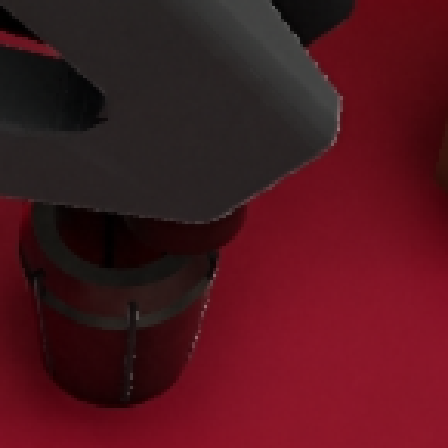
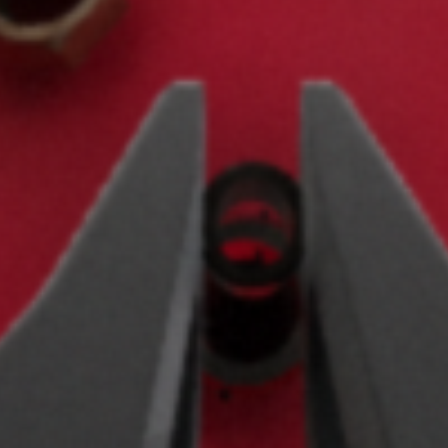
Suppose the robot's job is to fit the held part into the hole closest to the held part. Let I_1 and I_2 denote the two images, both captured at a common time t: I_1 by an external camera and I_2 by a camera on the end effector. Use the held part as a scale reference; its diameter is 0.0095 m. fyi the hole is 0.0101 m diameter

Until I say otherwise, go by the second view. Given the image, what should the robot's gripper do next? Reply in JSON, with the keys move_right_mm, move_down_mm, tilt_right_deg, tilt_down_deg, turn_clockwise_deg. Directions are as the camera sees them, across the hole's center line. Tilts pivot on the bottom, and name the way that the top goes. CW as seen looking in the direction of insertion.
{"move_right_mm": -0.7, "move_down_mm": 4.9, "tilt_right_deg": -1, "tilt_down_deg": -1, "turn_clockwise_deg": 0}
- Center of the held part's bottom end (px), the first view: (184, 205)
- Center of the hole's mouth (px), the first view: (120, 213)
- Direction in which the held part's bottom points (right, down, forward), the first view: [0.06, 0.41, 0.91]
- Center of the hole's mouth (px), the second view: (245, 300)
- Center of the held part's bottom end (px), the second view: (252, 239)
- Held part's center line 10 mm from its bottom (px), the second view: (253, 228)
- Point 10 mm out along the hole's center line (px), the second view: (242, 293)
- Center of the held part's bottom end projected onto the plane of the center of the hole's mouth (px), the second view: (252, 242)
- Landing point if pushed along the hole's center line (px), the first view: (182, 228)
